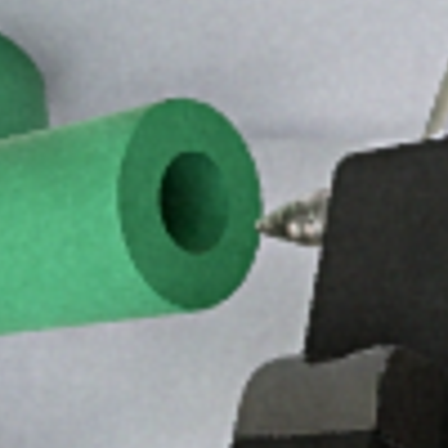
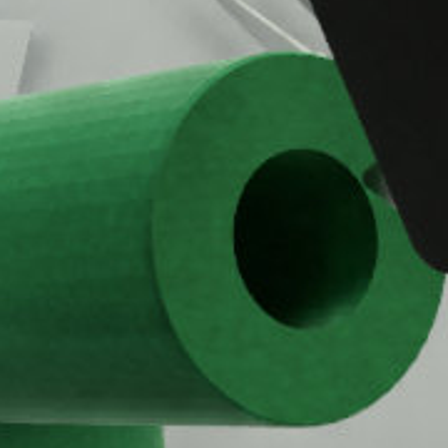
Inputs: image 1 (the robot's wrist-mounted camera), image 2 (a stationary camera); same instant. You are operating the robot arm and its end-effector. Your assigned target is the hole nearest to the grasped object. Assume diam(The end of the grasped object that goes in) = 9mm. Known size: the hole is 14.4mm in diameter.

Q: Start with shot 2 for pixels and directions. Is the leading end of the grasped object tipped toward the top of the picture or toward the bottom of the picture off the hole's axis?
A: up
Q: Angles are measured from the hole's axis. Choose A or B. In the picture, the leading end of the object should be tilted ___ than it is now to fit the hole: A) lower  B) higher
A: A
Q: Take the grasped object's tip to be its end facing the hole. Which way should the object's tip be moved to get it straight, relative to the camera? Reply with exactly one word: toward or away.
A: toward
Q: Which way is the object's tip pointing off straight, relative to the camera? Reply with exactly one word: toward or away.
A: away
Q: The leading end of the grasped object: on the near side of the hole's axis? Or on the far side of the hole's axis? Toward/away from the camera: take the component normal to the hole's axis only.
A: near side
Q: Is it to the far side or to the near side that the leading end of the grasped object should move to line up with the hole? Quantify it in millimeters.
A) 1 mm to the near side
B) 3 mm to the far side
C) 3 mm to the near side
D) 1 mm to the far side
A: B
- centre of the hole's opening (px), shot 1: [195, 201]
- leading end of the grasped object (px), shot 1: [257, 227]
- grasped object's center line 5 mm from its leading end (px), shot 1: [288, 222]
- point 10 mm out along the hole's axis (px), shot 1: [249, 191]
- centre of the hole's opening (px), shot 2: [307, 239]
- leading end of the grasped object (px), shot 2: [369, 177]
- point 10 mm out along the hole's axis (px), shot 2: [386, 233]
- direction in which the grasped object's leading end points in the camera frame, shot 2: [-0.63, -0.10, 0.77]
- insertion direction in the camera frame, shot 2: [-0.67, -0.02, 0.74]
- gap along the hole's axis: 12 mm
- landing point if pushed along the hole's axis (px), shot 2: [271, 188]
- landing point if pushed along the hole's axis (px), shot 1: [190, 238]
